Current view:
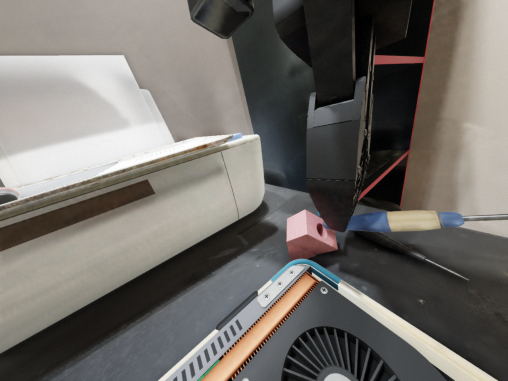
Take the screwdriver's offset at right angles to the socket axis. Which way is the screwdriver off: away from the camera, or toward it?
away
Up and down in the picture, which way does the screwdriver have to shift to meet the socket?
Down
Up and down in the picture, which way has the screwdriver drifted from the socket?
Up
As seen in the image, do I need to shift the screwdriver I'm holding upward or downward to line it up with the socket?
downward
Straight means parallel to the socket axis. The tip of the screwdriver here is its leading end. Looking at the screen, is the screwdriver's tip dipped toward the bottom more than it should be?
No
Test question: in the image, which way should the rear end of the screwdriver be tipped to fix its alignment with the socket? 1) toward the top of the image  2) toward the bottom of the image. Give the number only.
1
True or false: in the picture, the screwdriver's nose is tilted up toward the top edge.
True
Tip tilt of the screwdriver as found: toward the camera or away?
As found, the tip is tilted 7° toward the camera.
